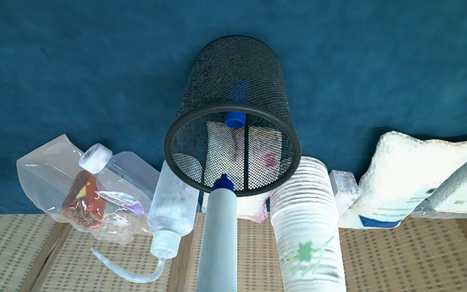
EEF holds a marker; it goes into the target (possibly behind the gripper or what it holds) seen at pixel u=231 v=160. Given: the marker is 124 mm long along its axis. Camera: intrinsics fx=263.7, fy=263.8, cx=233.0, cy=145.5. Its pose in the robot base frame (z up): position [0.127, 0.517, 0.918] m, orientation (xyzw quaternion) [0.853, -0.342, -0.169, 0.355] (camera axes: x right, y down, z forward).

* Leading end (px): [224, 175]
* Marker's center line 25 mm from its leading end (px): [222, 201]
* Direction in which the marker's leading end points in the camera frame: [0.01, -0.49, 0.87]
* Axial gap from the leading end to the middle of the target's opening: 8.3 mm
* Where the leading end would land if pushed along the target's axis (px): [224, 165]
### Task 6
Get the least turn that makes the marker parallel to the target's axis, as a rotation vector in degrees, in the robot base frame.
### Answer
[11, -13, 0]
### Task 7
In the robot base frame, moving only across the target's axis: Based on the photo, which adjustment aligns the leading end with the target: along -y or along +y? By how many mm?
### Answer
0.8 mm +y
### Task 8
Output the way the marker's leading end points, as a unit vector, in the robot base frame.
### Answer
[-0.23, -0.18, -0.96]
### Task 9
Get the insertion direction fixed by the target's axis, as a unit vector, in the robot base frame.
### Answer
[0.00, 0.00, -1.00]
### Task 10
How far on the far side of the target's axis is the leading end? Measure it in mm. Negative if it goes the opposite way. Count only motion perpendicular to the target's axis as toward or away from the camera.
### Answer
5.9
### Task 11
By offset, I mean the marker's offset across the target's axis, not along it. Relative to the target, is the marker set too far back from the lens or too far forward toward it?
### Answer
Too far back from the lens, 5.9 mm.
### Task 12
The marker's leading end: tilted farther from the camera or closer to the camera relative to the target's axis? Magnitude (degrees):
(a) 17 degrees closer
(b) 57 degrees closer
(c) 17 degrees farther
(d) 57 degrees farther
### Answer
c
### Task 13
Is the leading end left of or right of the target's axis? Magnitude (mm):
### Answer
4.2 mm left
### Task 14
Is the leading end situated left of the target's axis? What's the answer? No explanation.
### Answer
Yes
